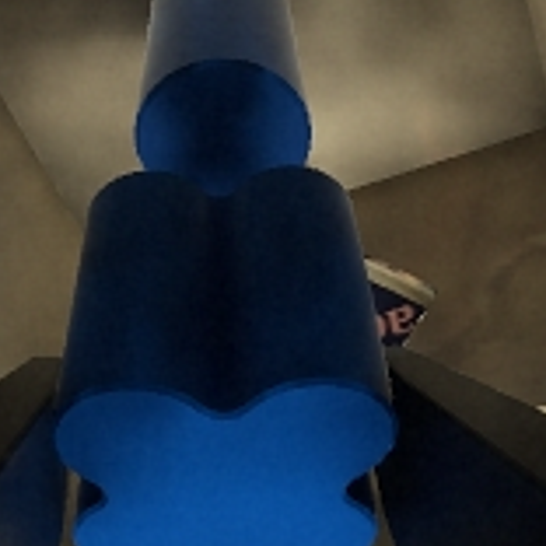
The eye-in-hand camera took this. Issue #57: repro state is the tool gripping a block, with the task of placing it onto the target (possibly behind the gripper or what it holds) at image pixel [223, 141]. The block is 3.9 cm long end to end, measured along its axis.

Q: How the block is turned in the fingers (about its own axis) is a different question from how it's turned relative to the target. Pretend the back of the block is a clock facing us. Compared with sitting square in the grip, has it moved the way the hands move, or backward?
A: It has moved backward, 3°.
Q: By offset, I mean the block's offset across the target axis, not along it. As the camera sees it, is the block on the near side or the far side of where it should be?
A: the far side
